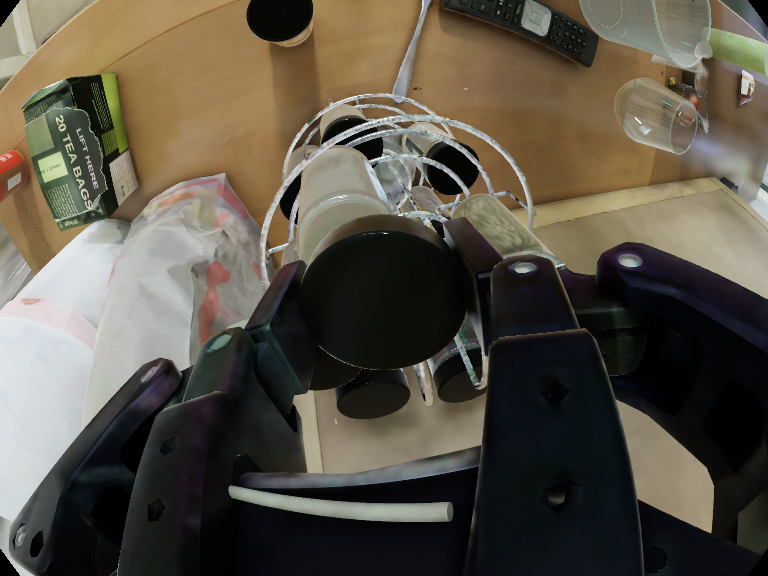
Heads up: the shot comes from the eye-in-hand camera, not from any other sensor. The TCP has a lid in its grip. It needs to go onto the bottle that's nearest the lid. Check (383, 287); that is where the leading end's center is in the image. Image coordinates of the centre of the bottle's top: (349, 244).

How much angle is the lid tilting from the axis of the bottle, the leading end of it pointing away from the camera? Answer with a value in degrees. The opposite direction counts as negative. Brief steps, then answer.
If it were straight, the lid would be seen about 42° from end-on
It's seen about 32° from end-on
Its rear end leans 42 - 32 = 10° nearer to the camera, so its leading end points further from the camera
Answer: 10
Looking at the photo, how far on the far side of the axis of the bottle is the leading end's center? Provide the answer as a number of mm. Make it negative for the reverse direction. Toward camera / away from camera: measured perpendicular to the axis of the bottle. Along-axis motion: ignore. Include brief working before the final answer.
Leading end at (383, 287), bottle at (349, 244)
Gap along the axis ≈ 38.0 mm
Pushed straight on, it lands at (364, 224)
Its miss has a component of 15.9 px nearer to the camera
Scale that way ≈ 2.17 px/mm
Offset = 15.9 / 2.17 = 7.3 mm
Answer: -7.3
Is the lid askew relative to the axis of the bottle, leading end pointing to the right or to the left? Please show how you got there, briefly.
Leading end at (383, 287)
10 mm back along its center line: (383, 307)
If it were straight, that would be at (390, 311)
The difference has a component of 6.0 px to the left
At about 3.74 px/mm, that's 6.0 / 3.74 = 1.6 mm
Its rear end leans asin(1.6 / 10) = 9° that way, so its leading end points to the right
Answer: right
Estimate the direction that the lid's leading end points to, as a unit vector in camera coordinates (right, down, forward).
[-0.01, -0.54, 0.84]
